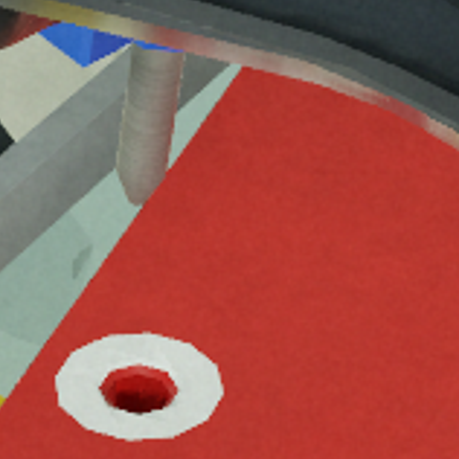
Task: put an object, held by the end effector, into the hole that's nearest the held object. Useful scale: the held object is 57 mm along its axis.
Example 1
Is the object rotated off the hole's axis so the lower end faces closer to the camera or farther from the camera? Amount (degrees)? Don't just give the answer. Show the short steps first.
If it were straight, the object would be seen about 55° from end-on
It's seen about 48° from end-on
Its back end leans 55 - 48 = 7° closer to the camera, so its lower end points farther from the camera
=> Farther, 7°
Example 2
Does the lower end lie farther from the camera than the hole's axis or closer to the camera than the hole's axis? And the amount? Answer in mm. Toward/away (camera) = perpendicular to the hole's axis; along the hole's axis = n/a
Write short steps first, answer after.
Lower end at [136, 201], hole at [138, 385]
Gap along the axis ≈ 24.5 mm
Pushed straight in, it lands at [133, 362]
Its miss has a component of 22.5 px farther from the camera
Scale that way ≈ 5.16 px/mm
Offset = 22.5 / 5.16 = 4.4 mm
=> Farther, 4.4 mm
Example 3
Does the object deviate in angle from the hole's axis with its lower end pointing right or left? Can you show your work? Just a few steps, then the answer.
Lower end at [136, 201]
20 mm back along its center line: [155, 70]
If it were straight, that would be at [139, 57]
The difference has a component of 16.9 px right
At about 8.86 px/mm, that's 16.9 / 8.86 = 1.9 mm
Its back end leans asin(1.9 / 20) = 5° that way, so its lower end points left
=> Left
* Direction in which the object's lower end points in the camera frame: [-0.10, 0.72, 0.68]
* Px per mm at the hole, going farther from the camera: 5.2
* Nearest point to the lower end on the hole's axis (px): [142, 222]
